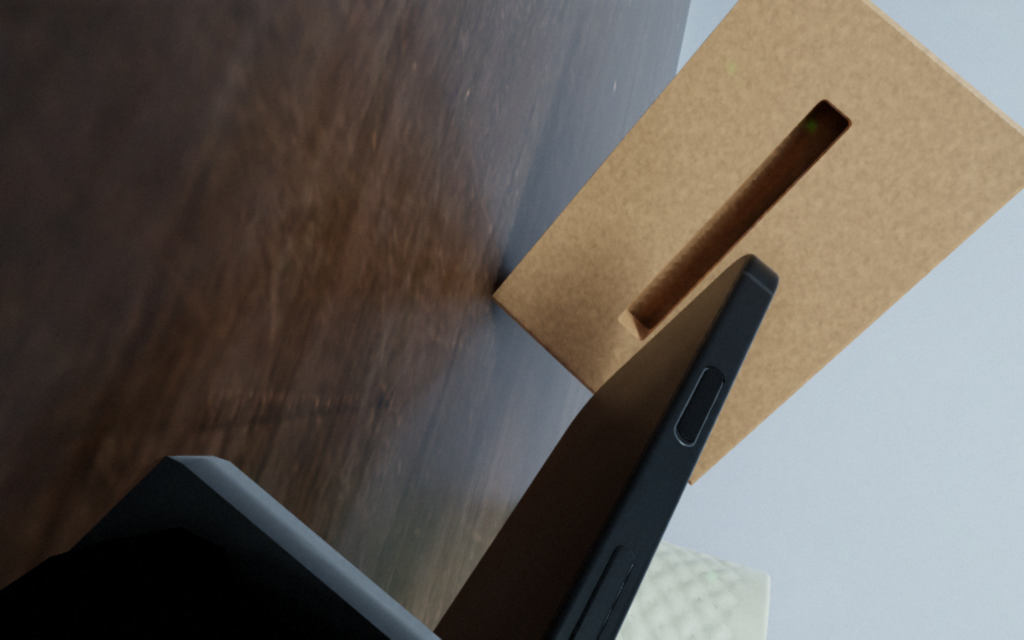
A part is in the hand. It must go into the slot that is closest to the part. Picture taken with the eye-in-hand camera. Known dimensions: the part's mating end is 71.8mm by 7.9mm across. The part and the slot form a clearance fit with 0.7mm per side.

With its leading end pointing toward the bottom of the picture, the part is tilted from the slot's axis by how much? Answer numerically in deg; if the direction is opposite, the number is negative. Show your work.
Leading end at (675,338)
50 mm back along its center line: (590,483)
If it were straight, that would be at (635,407)
The difference has a component of 90.7 px toward the bottom of the picture
At about 5.08 px/mm, that's 90.7 / 5.08 = 17.9 mm
Its rear end leans asin(17.9 / 50) = 21° that way, so its leading end points toward the top of the picture
Answer: -21

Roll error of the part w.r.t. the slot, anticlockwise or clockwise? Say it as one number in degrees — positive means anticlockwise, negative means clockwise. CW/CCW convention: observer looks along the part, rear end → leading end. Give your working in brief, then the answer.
Across its leading end, its midline runs from (662,327) to (687,348)
Matched to the slot, that would run from (662,327) to (687,348)
So it's rolled about 0°
Answer: 0

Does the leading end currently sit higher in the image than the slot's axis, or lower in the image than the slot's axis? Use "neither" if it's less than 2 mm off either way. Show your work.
Leading end at (675,338), slot at (726,228)
Gap along the axis ≈ 19.9 mm
Pushed straight in, it lands at (686,318)
Its miss has a component of 92.8 px toward the bottom of the picture
Scale that way ≈ 3.92 px/mm
Offset = 92.8 / 3.92 = 23.7 mm
Answer: Lower

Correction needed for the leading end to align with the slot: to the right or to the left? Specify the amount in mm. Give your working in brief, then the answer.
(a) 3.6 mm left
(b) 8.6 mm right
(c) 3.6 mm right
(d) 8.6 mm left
Leading end at (675,338), slot at (726,228)
Gap along the axis ≈ 19.9 mm
Pushed straight in, it lands at (686,318)
Its miss has a component of 34.9 px to the left
Scale that way ≈ 4.06 px/mm
Offset = 34.9 / 4.06 = 8.6 mm
Answer: b

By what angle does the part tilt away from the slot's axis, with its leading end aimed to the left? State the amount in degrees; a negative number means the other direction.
-10

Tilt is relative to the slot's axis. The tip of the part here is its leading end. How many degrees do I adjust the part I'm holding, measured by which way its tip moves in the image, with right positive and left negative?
-10°
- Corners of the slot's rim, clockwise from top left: (823,96), (854,123), (641,342), (615,319)
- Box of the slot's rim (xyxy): [615, 96, 854, 342]
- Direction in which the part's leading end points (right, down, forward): [0.47, -0.54, 0.70]
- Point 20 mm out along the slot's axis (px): (719,239)
